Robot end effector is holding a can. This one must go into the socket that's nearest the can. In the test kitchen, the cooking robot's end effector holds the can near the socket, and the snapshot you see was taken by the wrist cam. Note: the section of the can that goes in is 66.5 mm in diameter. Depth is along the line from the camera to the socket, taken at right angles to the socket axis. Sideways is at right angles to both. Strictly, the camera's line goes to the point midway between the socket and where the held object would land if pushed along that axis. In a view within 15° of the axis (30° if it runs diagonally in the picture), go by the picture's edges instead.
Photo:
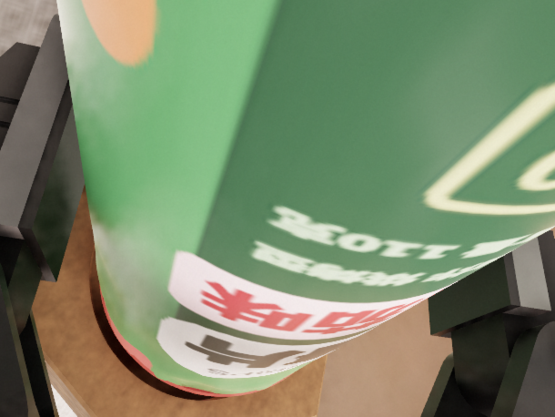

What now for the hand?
Swing the can's tail end 13 degrees toward the bottom of the picture and 11 degrees away from the viewer, pivoting on its leading end. Then push it straight in.
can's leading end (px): (223,271)
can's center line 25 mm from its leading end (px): (240,236)
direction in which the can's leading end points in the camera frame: [-0.24, 0.46, 0.86]
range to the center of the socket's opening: 15.3 cm
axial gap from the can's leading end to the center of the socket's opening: 11 mm
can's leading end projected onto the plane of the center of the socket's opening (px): (207,279)
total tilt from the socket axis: 17 degrees
